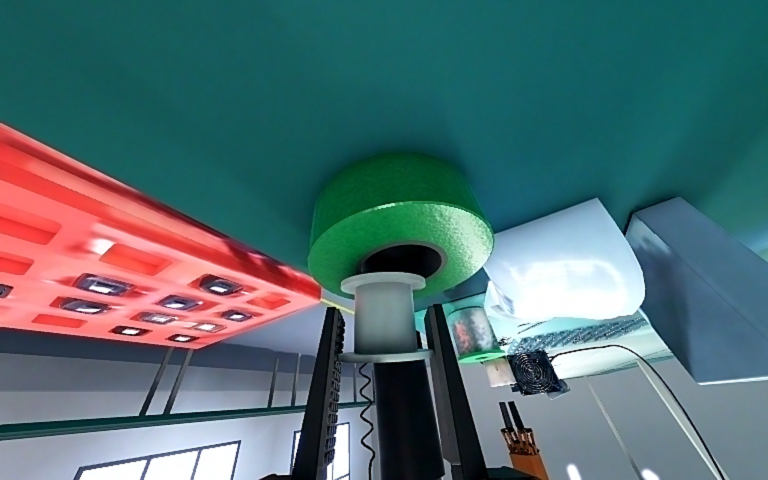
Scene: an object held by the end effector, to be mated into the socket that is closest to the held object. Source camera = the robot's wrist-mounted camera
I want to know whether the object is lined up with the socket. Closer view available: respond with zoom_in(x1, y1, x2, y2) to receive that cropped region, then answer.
zoom_in(250, 180, 460, 390)
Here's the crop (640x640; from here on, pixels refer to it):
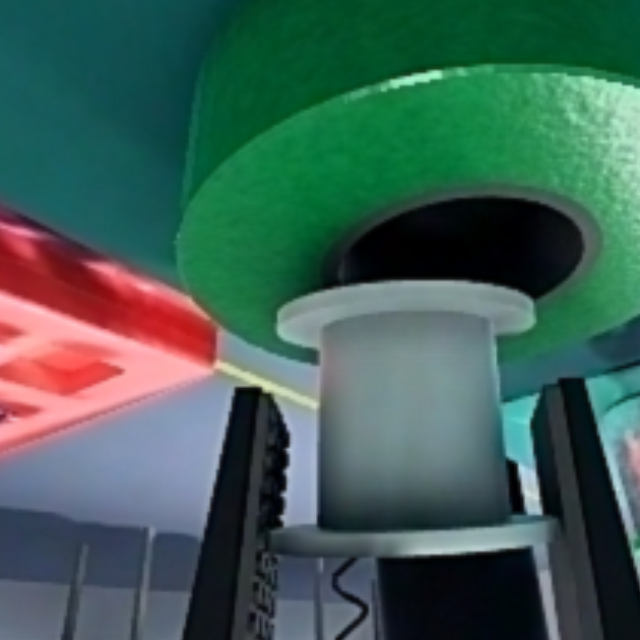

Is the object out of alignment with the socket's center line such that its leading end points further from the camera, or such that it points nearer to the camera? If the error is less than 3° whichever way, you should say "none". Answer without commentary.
nearer

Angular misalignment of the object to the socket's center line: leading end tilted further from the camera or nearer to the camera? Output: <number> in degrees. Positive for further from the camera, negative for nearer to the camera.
-13

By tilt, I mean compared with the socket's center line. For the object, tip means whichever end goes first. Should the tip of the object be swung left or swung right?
It should be swung left.

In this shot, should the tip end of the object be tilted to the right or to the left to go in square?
It should be tilted to the left.

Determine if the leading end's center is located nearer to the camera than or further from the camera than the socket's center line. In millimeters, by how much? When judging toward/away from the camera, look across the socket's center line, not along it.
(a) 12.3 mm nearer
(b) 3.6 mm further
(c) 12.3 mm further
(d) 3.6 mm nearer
d

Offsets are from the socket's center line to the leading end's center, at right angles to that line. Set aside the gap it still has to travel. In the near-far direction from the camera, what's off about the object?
It's too near the camera.

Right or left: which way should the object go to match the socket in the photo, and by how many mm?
Right, 12.6 mm

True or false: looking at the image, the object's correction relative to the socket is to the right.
True
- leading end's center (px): (405, 315)
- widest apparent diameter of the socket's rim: 246 px
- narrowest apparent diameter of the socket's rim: 122 px
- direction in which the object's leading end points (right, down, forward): [-0.04, -0.91, 0.40]
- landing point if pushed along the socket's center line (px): (400, 268)
